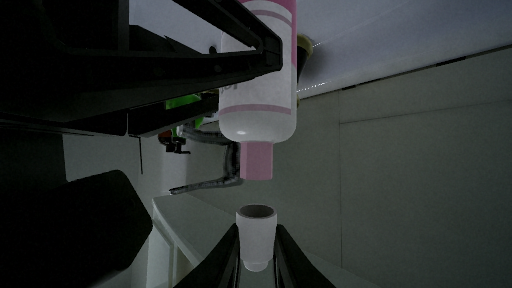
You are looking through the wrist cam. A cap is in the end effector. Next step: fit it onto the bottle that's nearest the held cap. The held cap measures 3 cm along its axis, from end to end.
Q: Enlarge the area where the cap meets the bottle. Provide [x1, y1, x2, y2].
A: [180, 128, 340, 288]
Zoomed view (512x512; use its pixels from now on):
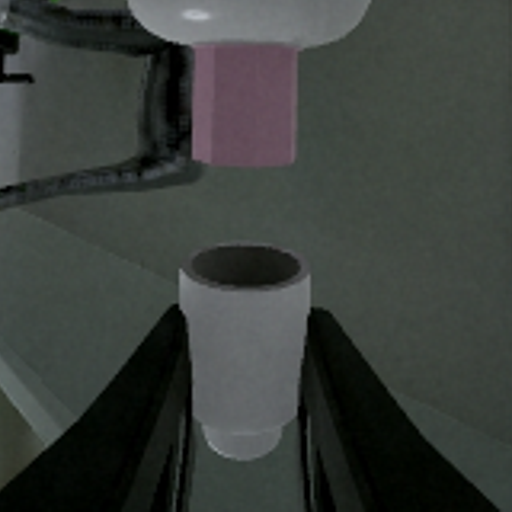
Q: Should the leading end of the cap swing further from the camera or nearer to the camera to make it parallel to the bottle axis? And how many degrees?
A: Further, 1 degree
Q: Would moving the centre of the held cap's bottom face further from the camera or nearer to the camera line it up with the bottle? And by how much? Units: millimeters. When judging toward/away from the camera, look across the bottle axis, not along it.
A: Hard to tell from this view: somewhere between 9.0 mm nearer and 7.0 mm further. A closer look or another angle would help.
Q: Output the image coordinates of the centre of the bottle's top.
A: [244, 158]
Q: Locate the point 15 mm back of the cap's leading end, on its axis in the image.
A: [244, 348]
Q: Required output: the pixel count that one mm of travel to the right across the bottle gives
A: 5.7
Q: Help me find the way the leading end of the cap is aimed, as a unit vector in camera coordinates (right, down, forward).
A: [0.02, -1.00, 0.05]
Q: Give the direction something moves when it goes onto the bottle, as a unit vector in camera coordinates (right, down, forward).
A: [0.02, -1.00, 0.07]
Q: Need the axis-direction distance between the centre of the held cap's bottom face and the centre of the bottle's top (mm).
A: 19.6 mm
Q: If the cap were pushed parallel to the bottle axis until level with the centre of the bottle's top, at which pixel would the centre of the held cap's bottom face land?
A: [247, 154]
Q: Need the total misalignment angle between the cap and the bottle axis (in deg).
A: 1 degree
